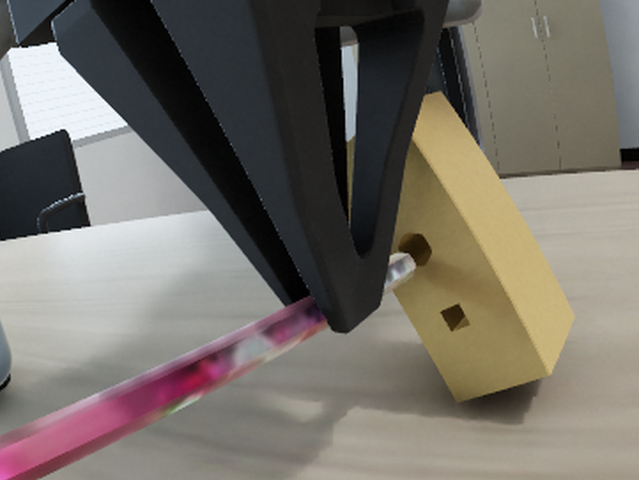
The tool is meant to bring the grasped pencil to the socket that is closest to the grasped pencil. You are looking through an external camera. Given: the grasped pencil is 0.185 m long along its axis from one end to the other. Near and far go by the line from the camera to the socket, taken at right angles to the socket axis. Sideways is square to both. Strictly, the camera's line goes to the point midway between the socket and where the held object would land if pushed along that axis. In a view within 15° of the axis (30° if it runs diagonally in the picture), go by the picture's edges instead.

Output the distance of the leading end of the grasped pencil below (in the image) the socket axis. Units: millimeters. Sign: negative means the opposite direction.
1.5

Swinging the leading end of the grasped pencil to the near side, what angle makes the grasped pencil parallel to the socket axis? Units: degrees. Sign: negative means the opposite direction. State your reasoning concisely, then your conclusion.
If it were straight, the grasped pencil would be seen about 36° from end-on
It's seen about 33° from end-on
Its tail end leans 36 - 33 = 3° to the near side, so its leading end points to the far side
Final answer: 3

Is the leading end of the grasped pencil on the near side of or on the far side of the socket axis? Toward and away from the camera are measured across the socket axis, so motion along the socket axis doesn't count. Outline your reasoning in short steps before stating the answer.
Leading end at [404, 265], socket at [414, 249]
Gap along the axis ≈ 3.0 mm
Pushed straight in, it lands at [409, 261]
Its miss has a component of 11.0 px to the far side
Scale that way ≈ 3.14 px/mm
Offset = 11.0 / 3.14 = 3.5 mm
Final answer: Far side
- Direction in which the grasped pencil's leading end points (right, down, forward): [0.73, -0.27, 0.63]
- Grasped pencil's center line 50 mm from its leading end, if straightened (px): [280, 364]
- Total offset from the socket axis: 3.8 mm
